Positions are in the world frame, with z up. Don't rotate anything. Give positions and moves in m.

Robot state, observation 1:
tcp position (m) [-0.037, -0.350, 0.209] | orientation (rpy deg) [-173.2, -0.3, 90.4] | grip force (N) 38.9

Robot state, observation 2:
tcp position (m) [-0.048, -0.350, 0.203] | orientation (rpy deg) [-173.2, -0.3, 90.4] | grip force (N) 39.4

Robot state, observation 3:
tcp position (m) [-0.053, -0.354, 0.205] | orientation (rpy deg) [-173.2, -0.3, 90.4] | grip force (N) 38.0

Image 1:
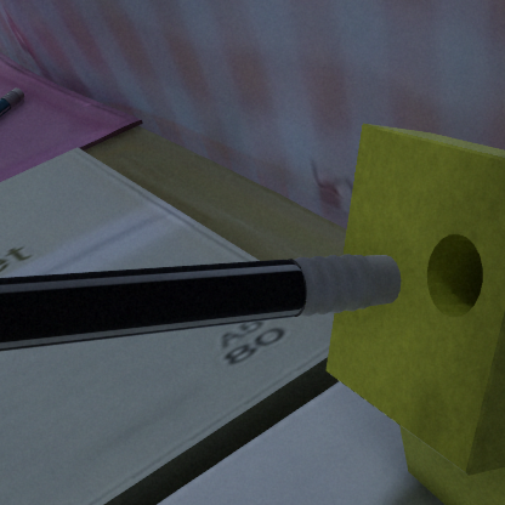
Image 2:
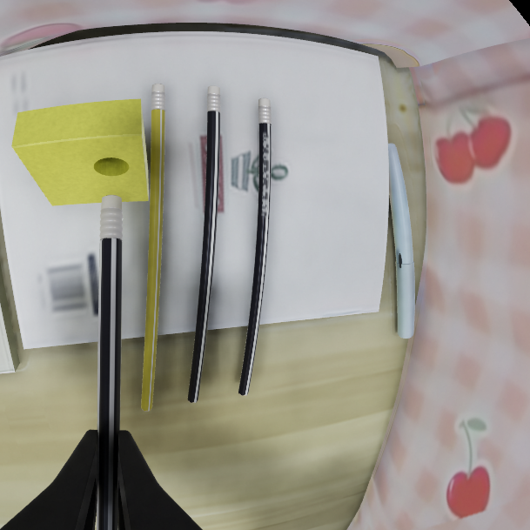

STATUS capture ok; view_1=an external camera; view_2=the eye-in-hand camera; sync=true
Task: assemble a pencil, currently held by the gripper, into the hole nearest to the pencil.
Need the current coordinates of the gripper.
[-0.053, -0.354, 0.205]
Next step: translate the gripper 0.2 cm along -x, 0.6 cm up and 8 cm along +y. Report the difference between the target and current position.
[-0.002, 0.080, 0.006]
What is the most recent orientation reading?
[-173.2, -0.3, 90.4]
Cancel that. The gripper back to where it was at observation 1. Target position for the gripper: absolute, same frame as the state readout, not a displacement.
[-0.037, -0.350, 0.209]
